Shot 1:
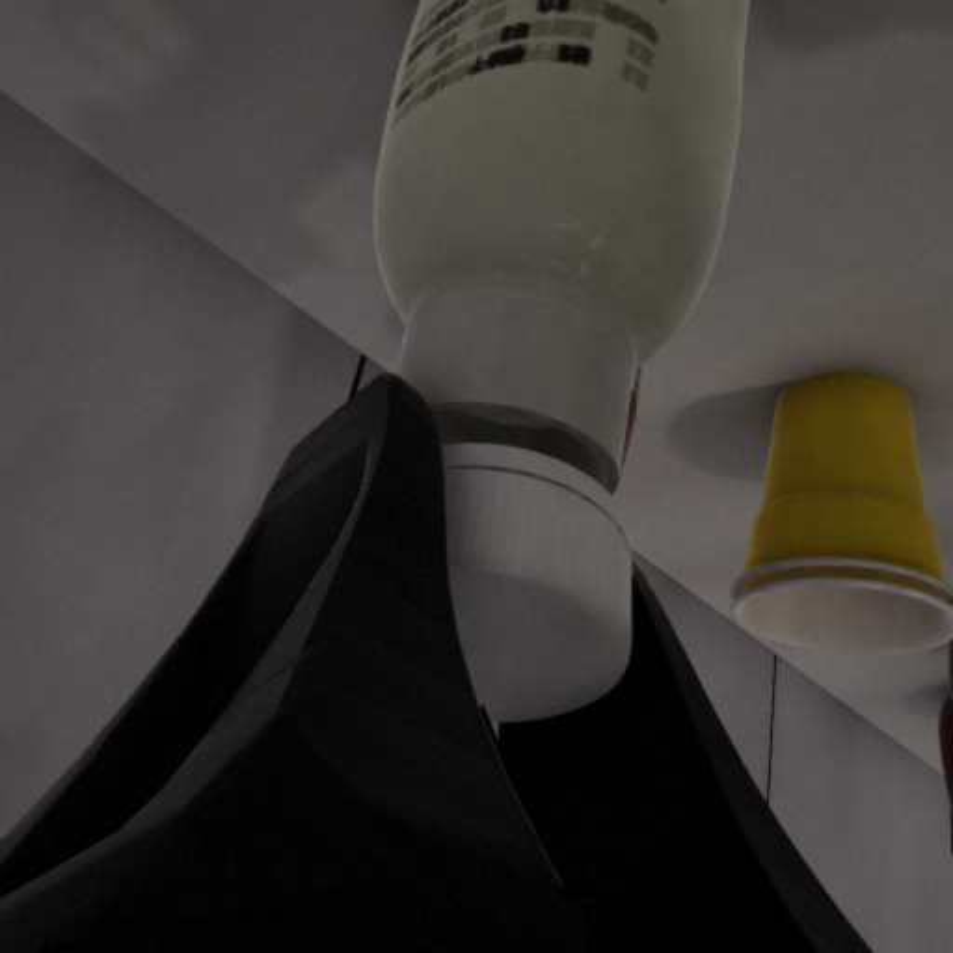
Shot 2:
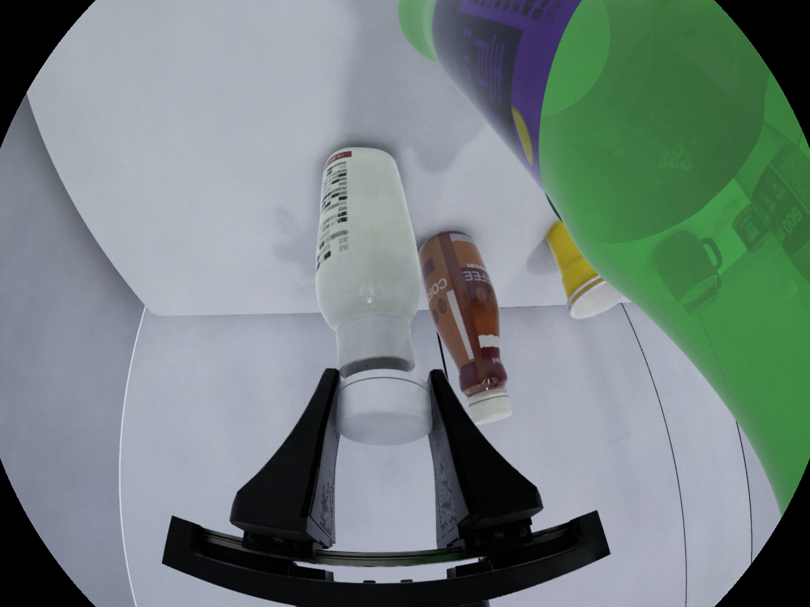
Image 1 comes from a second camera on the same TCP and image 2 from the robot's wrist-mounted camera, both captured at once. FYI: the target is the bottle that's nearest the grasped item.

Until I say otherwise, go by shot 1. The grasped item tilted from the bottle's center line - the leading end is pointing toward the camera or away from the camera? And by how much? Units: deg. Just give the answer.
Away, 16 degrees

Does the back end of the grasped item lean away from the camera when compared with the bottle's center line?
No

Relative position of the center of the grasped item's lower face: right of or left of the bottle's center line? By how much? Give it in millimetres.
0 mm

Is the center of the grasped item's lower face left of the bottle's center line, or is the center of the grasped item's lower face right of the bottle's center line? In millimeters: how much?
0 mm

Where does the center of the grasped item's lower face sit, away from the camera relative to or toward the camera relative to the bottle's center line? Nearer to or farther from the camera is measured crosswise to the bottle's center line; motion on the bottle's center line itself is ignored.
Away

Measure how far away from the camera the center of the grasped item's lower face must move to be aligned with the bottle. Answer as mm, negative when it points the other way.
-2

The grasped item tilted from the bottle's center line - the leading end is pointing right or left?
Left
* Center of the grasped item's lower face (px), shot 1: (485, 542)
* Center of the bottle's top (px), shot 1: (498, 465)
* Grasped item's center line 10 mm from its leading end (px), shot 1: (479, 604)
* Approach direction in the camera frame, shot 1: [0.18, -0.88, 0.43]
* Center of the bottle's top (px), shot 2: (377, 370)
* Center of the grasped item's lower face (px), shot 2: (383, 394)
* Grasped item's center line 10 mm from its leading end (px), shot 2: (384, 415)
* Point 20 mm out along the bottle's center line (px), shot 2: (382, 415)
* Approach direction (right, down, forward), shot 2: [-0.14, -0.84, 0.52]
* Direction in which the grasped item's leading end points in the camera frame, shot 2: [-0.04, -0.69, 0.73]
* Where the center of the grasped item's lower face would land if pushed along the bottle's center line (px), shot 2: (381, 371)
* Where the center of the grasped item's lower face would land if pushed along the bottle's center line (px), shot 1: (498, 473)
